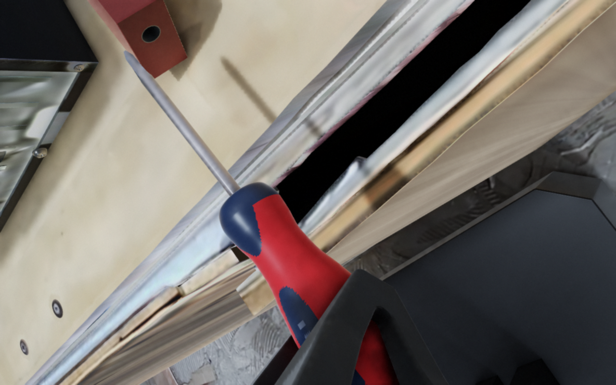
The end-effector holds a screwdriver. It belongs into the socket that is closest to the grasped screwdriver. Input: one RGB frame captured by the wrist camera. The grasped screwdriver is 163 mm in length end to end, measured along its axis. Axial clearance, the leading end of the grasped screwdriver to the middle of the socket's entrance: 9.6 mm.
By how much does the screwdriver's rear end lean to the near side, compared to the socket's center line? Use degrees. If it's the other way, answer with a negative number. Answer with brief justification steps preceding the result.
If it were straight, the screwdriver would be seen about 50° from end-on
It's seen about 51° from end-on
Its rear end leans 51 - 50 = 1° to the far side, so its leading end points to the near side
So: -1
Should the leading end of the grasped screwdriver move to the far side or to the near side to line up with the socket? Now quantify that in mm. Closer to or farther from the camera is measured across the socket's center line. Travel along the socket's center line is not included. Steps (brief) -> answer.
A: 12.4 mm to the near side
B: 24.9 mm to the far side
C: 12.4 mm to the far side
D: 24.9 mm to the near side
Leading end at (124, 51), socket at (151, 34)
Gap along the axis ≈ 9.6 mm
Pushed straight in, it lands at (111, 34)
Its miss has a component of 23.1 px to the near side
Scale that way ≈ 1.87 px/mm
Offset = 23.1 / 1.87 = 12.4 mm
So: C
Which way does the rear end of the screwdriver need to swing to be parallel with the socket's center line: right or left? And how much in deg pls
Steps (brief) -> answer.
Leading end at (124, 51)
50 mm back along its center line: (201, 148)
If it were straight, that would be at (200, 147)
The difference has a component of 0.4 px right
At about 2.92 px/mm, that's 0.4 / 2.92 = 0.1 mm
Its rear end leans asin(0.1 / 50) = 0° that way
So: 0 degrees
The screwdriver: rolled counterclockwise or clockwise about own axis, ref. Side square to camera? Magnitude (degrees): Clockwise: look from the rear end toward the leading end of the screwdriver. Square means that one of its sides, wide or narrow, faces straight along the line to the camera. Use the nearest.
Unclear from this view: somewhere between 12 degrees clockwise and 17 degrees counterclockwise. I'd look again from closer, or from another side.
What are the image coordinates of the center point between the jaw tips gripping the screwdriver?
(344, 306)
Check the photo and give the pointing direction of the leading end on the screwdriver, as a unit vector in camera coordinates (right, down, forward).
[-0.62, -0.74, 0.25]
